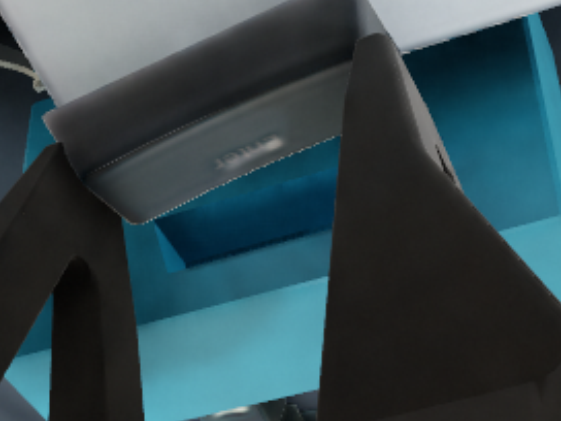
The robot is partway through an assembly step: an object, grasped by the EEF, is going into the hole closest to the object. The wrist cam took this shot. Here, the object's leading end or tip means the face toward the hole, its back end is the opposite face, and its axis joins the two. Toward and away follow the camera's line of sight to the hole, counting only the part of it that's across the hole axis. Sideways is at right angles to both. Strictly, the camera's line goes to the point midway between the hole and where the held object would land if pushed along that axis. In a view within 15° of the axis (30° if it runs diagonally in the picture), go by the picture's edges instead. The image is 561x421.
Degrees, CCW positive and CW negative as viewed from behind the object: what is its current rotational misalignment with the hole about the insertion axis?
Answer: 7°

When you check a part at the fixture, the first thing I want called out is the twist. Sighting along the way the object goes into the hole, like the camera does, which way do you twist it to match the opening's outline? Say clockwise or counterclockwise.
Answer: clockwise

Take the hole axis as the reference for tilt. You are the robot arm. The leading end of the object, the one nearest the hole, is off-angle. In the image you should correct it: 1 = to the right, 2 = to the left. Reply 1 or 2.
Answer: 2

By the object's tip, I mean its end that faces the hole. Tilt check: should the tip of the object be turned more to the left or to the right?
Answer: left

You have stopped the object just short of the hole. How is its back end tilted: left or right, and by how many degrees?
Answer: Left, 5°

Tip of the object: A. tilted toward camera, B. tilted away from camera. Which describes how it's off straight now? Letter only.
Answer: B

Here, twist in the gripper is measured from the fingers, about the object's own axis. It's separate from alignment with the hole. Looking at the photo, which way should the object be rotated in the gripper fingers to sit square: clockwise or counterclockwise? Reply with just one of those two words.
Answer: clockwise

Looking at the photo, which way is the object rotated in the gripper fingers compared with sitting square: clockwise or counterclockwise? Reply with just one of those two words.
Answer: counterclockwise

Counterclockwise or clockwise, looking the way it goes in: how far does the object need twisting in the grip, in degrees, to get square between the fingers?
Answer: clockwise, 7 degrees

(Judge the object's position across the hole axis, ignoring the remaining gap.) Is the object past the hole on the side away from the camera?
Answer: No

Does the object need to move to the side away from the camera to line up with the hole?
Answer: Yes
